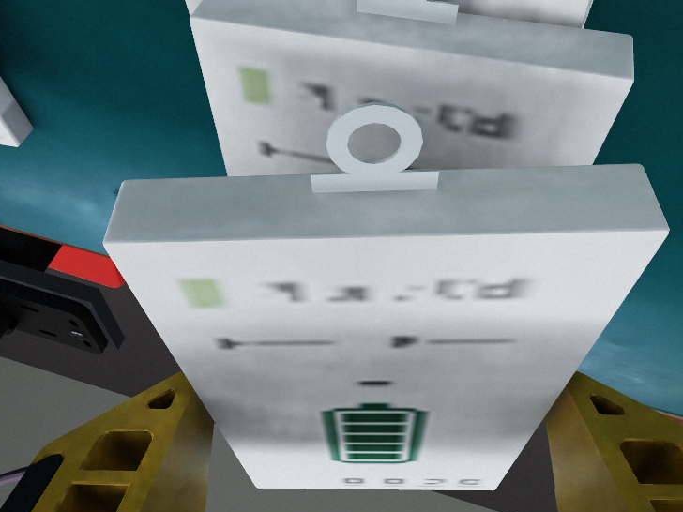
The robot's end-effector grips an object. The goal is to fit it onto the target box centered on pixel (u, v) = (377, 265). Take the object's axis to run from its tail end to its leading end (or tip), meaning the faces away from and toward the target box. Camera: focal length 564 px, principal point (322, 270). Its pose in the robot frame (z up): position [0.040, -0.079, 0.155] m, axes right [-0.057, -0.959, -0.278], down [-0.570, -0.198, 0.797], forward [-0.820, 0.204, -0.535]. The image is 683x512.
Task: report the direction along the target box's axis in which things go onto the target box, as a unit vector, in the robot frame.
[0.00, 0.00, -1.00]
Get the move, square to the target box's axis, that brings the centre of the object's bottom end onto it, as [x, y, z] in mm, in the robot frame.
[3.0, 5.3, 0.0]
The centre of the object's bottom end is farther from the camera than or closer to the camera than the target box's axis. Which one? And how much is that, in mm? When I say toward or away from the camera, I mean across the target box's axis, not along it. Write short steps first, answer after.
Leading end at (373, 364), target box at (377, 265)
Gap along the axis ≈ 27.0 mm
Pushed straight on, it lands at (396, 275)
Its miss has a component of 5.0 px farther from the camera
Scale that way ≈ 2.09 px/mm
Offset = 5.0 / 2.09 = 2.4 mm
So: 2.4 mm farther
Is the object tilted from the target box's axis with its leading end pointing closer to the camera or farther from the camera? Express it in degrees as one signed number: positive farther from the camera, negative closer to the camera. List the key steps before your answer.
Leading end at (373, 364)
10 mm back along its center line: (374, 403)
If it were straight, that would be at (363, 402)
The difference has a component of 0.6 px closer to the camera
At about 1.56 px/mm, that's 0.6 / 1.56 = 0.4 mm
Its tail end leans asin(0.4 / 10) = 2° that way, so its leading end points farther from the camera
So: 2
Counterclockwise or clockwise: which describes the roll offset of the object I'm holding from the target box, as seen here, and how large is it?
Counterclockwise, 2°.
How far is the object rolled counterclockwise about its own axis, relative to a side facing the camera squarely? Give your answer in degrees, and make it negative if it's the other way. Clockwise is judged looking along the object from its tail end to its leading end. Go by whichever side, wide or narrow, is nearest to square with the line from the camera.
-1
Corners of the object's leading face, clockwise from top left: (121, 177), (643, 161), (489, 450), (259, 449)
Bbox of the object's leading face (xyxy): [121, 161, 643, 450]
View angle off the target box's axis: 56°
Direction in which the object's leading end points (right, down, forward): [0.03, -0.82, 0.58]
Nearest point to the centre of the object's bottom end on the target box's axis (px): (351, 354)
